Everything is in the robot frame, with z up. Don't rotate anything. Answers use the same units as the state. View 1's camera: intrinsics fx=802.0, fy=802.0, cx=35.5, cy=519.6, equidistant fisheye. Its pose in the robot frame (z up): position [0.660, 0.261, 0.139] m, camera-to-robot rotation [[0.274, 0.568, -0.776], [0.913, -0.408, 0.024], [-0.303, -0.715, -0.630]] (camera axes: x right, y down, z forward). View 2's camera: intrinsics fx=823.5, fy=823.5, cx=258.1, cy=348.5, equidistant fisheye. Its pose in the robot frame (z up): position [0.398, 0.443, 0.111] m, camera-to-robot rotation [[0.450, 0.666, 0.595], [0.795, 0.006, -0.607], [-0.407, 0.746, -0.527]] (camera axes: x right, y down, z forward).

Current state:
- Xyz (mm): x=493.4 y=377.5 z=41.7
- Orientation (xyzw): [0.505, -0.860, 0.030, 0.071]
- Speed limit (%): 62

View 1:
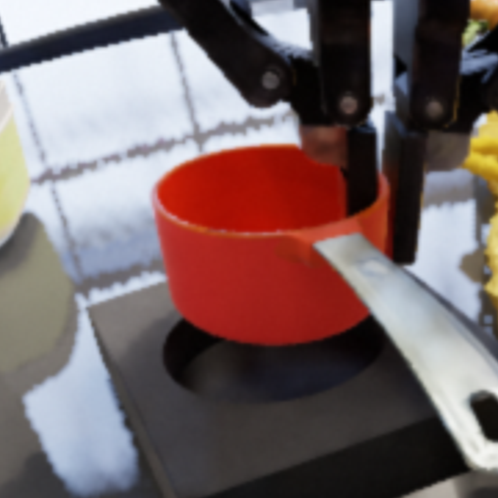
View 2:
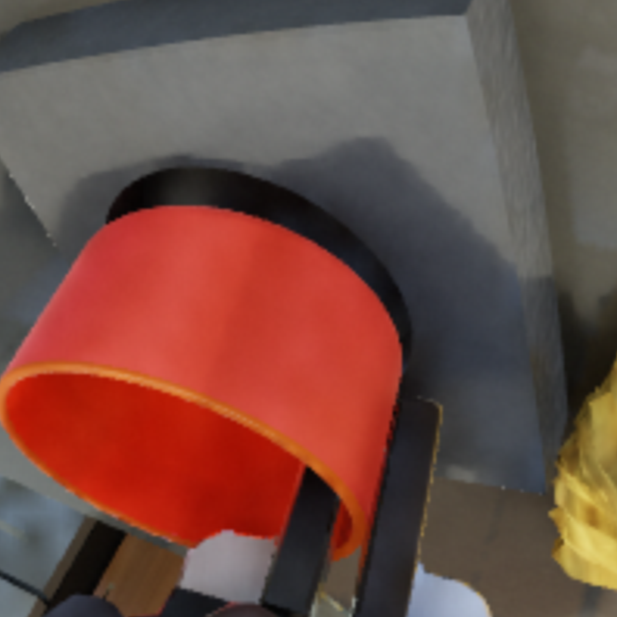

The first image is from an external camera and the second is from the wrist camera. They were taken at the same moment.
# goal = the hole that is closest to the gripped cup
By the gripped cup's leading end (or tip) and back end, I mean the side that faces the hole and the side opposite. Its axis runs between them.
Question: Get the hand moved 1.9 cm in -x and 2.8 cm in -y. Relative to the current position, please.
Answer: x=-19.0 y=-28.0 z=0.0
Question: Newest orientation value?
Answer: [0.505, -0.860, 0.030, 0.071]
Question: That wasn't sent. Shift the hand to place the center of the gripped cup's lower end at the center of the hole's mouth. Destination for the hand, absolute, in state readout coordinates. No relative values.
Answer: x=498.4 y=371.7 z=31.7
